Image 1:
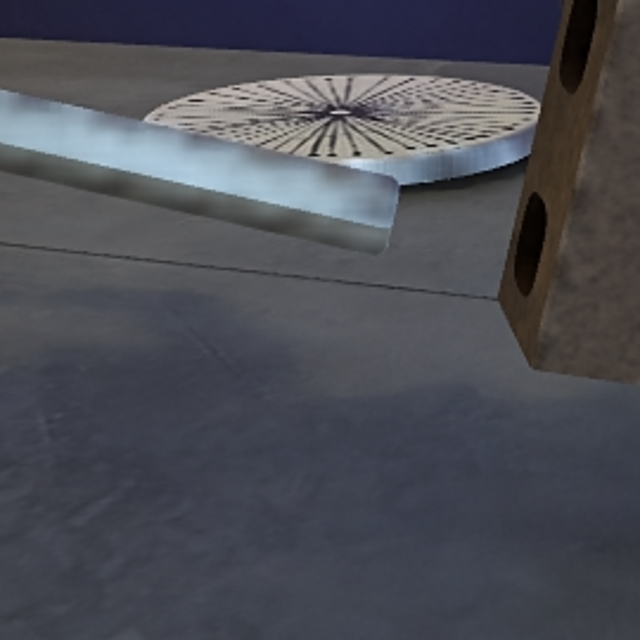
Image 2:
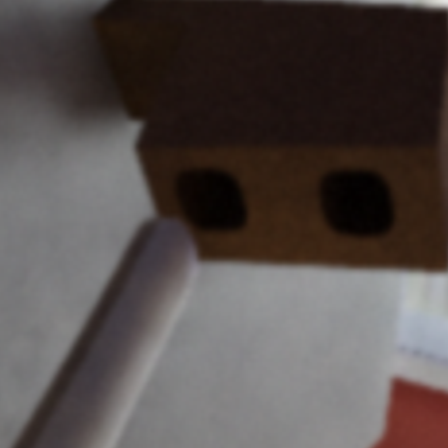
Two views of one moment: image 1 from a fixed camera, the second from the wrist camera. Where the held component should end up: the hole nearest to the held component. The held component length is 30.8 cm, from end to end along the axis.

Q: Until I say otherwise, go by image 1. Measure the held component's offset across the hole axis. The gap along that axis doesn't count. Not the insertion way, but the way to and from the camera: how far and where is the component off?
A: 5.4 mm too far from the camera
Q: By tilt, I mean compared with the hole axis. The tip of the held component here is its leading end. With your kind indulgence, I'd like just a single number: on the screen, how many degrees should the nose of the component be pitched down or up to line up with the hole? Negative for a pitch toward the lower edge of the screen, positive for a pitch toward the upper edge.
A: +2°
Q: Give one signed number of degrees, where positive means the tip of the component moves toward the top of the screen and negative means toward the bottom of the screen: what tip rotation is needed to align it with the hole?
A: 2
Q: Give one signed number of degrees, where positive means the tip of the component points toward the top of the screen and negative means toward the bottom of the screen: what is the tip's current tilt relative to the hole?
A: -2
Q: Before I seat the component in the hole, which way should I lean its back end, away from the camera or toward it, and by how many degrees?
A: Toward the camera, by 8 degrees.
